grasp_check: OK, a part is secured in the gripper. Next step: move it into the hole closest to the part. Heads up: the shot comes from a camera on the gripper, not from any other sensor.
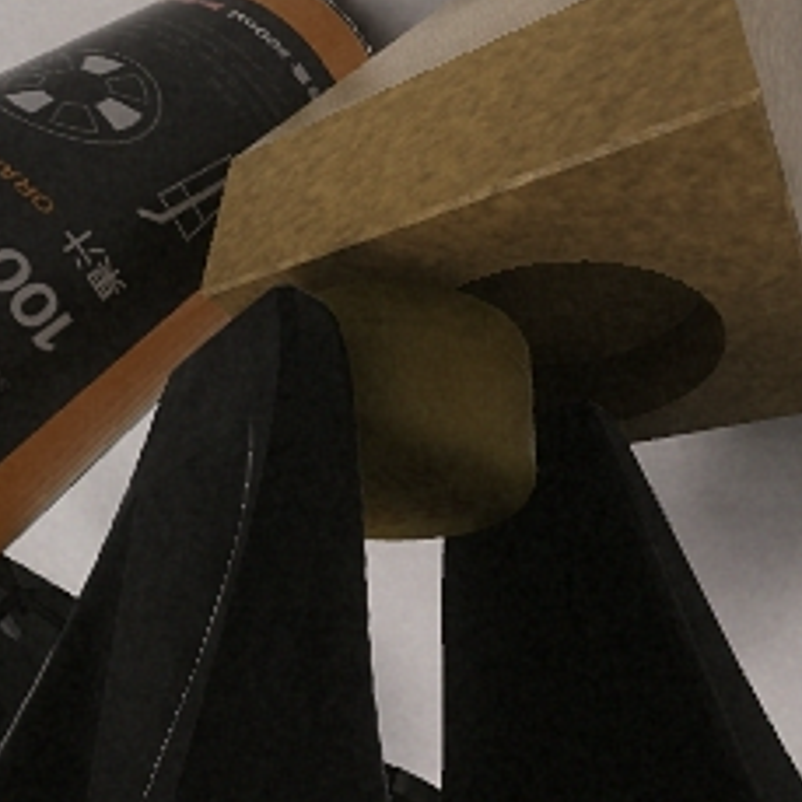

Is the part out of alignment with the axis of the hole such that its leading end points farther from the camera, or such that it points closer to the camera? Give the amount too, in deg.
Closer, 1°

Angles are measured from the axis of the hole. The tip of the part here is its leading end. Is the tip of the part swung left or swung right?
It's swung left.

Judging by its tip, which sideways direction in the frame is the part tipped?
Left

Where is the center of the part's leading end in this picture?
[390, 362]

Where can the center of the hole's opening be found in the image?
[559, 358]

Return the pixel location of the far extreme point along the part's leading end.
[400, 423]

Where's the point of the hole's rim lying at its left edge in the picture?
[406, 357]

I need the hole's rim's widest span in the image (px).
320 px

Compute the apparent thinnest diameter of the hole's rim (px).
166 px

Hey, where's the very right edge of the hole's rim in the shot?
[721, 359]

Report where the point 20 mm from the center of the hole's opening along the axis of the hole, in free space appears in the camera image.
[571, 529]

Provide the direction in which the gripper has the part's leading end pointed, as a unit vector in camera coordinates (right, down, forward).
[0.02, -0.84, 0.54]

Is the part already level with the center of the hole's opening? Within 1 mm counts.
Yes

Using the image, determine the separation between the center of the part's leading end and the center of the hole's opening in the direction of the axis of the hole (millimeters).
1 mm

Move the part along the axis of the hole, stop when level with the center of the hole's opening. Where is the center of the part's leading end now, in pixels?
[391, 354]

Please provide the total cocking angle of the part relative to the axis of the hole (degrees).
3°
